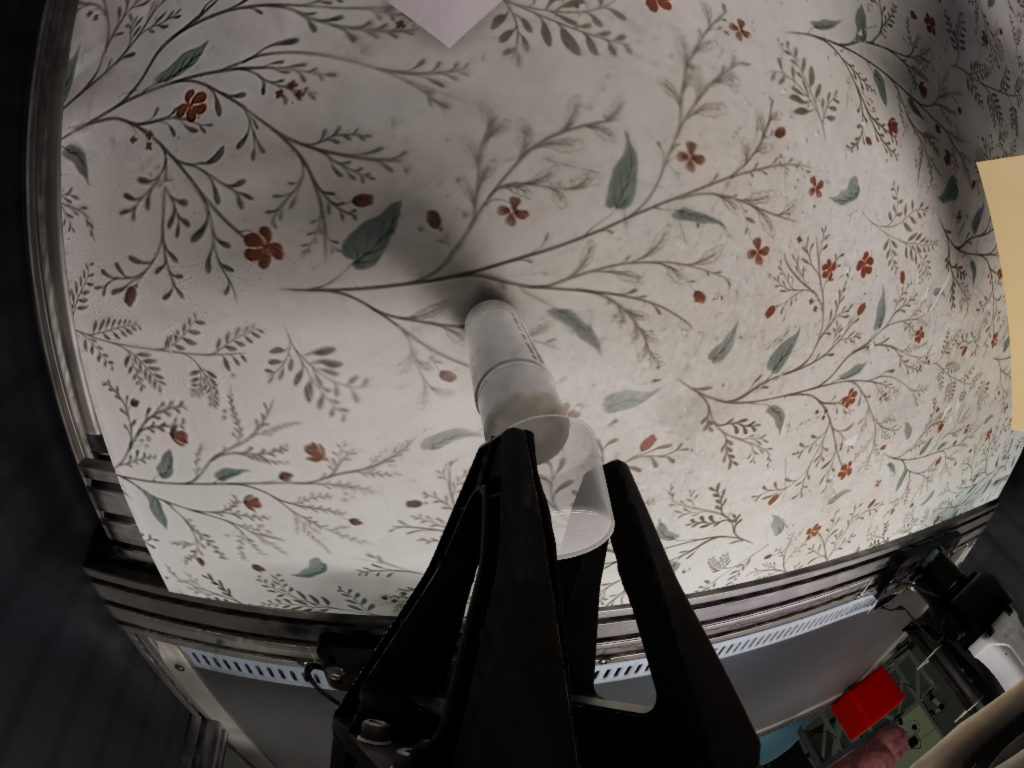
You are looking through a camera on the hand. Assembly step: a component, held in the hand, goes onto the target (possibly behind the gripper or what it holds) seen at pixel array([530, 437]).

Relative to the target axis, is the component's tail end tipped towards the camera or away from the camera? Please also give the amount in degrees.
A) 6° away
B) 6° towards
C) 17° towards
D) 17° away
D

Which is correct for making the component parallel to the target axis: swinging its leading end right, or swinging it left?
left

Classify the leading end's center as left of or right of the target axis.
right

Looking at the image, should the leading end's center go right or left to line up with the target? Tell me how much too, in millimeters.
left, 2.7 mm

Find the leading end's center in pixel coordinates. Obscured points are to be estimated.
(545, 448)

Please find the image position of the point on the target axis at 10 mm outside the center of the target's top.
(537, 459)

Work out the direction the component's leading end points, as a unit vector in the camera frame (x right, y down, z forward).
[-0.08, -0.70, 0.71]

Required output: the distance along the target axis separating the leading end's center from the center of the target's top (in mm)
5.9 mm

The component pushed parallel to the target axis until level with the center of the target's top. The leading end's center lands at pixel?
(540, 436)
